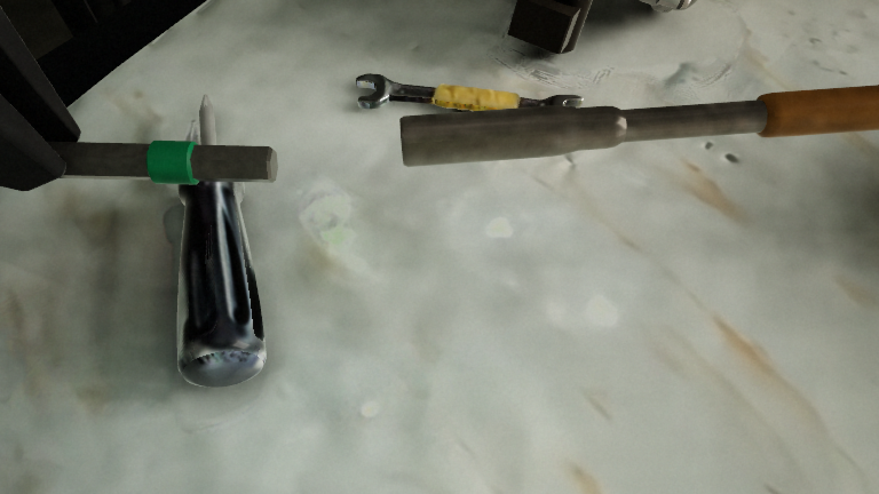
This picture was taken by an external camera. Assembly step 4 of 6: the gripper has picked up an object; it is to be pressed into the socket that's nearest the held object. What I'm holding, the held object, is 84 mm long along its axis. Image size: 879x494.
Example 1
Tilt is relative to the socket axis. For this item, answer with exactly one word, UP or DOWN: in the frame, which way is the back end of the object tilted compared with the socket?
UP
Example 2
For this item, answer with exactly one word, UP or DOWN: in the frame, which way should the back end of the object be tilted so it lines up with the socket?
DOWN
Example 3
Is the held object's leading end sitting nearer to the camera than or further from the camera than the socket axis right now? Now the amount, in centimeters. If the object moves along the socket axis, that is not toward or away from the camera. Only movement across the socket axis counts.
Hard to tell from this view: somewhere between 1.00 cm nearer and 1.80 cm further. I'd look again from closer, or from another side.
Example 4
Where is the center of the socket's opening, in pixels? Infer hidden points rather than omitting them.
x=402, y=142
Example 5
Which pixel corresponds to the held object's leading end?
x=274, y=164
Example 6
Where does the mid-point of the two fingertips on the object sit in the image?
x=56, y=163
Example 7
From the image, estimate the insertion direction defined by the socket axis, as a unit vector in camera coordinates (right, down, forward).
[1.00, -0.08, 0.01]
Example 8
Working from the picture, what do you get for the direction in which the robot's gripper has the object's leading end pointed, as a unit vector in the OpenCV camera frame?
[1.00, 0.02, 0.03]
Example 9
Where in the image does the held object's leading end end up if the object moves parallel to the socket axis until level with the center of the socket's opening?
x=402, y=155
